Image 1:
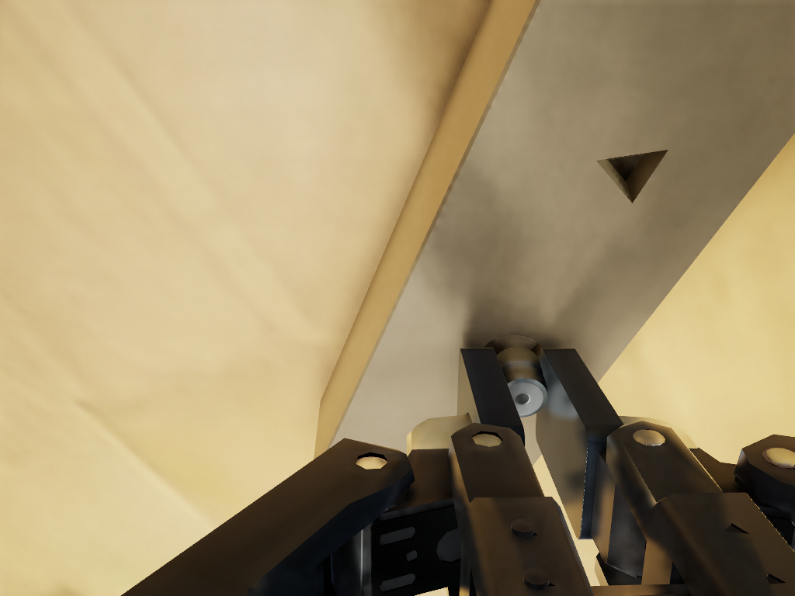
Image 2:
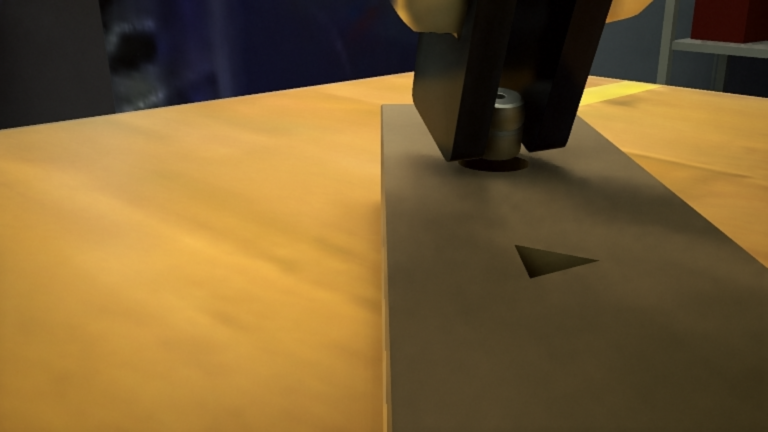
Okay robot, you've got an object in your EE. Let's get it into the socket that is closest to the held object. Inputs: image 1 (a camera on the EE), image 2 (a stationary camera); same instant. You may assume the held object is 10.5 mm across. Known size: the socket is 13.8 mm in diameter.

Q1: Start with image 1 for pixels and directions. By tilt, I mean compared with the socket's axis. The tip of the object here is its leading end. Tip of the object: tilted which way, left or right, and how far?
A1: 4.5° to the left
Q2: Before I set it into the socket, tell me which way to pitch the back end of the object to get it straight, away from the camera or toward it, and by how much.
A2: Away from the camera by 11.7°
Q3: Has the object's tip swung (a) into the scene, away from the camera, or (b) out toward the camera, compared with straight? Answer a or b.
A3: a
